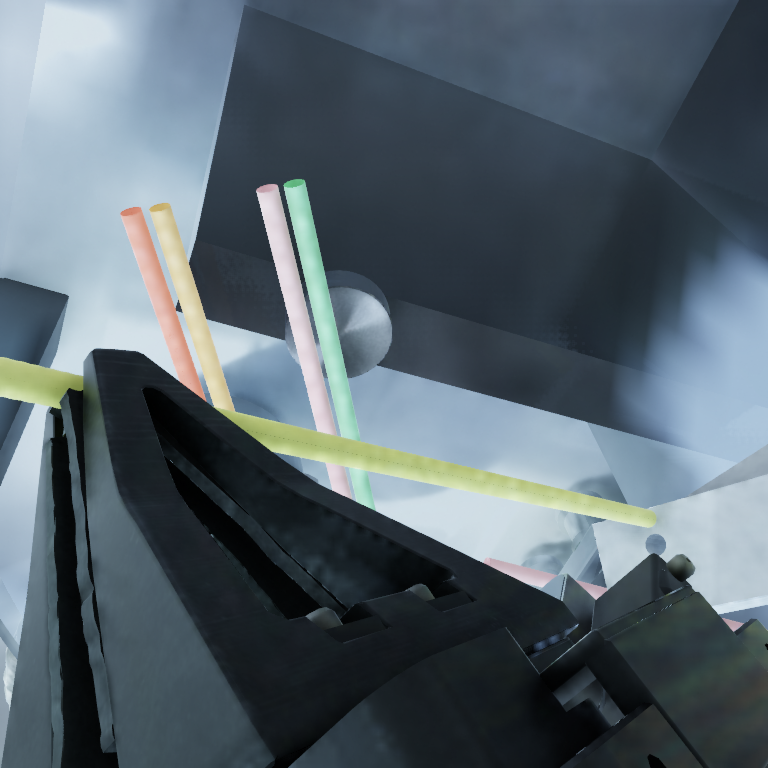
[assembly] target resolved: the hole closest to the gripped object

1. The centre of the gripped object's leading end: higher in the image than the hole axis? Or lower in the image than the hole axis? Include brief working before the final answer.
Leading end at (648, 518), hole at (655, 544)
Gap along the axis ≈ 4.4 mm
Pushed straight in, it lands at (653, 519)
Its miss has a component of 24.7 px up in the image
Scale that way ≈ 3.03 px/mm
Offset = 24.7 / 3.03 = 8.2 mm
Answer: Higher
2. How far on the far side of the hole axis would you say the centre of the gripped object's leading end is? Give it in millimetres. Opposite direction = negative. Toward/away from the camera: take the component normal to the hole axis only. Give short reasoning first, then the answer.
Leading end at (648, 518), hole at (655, 544)
Gap along the axis ≈ 4.4 mm
Pushed straight in, it lands at (653, 519)
Its miss has a component of 4.7 px away from the camera
Scale that way ≈ 2.88 px/mm
Offset = 4.7 / 2.88 = 1.6 mm
Answer: +1.6
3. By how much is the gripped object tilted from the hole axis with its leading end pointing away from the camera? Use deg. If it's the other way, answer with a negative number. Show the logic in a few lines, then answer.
If it were straight, the gripped object would be seen about 25° from end-on
It's seen about 26° from end-on
Its tail end leans 26 - 25 = 1° away from the camera, so its leading end points toward the camera
Answer: -1
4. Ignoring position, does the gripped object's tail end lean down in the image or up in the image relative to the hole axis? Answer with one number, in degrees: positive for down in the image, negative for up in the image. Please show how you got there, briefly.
Leading end at (648, 518)
50 mm back along its center line: (570, 501)
If it were straight, that would be at (571, 504)
The difference has a component of 2.8 px up in the image
At about 3.49 px/mm, that's 2.8 / 3.49 = 0.8 mm
Its tail end leans asin(0.8 / 50) = 1° that way, so its leading end points down in the image
Answer: -1
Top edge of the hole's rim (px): (656, 533)
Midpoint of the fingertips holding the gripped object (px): (97, 386)
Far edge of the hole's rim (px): (645, 543)
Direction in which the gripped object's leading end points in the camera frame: [0.67, 0.21, 0.71]
